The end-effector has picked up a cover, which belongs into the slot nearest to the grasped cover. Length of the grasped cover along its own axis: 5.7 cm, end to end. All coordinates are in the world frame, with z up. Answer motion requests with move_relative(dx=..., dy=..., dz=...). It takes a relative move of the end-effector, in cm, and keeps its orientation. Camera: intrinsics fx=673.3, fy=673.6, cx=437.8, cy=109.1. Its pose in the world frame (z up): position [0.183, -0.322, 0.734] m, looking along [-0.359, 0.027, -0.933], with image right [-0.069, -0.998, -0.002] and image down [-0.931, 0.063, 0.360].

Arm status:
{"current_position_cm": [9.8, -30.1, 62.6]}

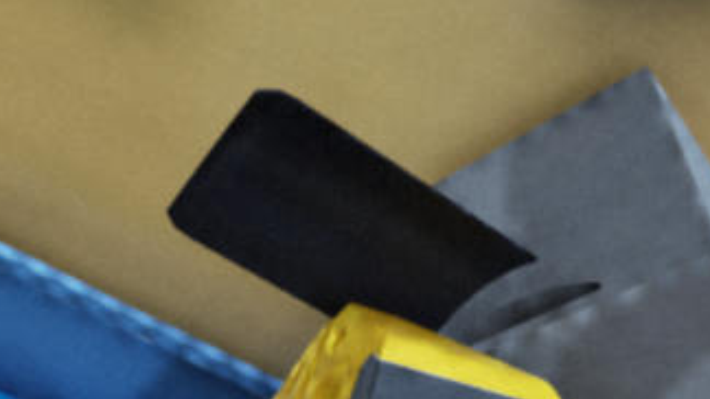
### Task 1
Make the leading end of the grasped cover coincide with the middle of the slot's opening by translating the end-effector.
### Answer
move_relative(dx=-0.2, dy=-0.8, dz=0.1)
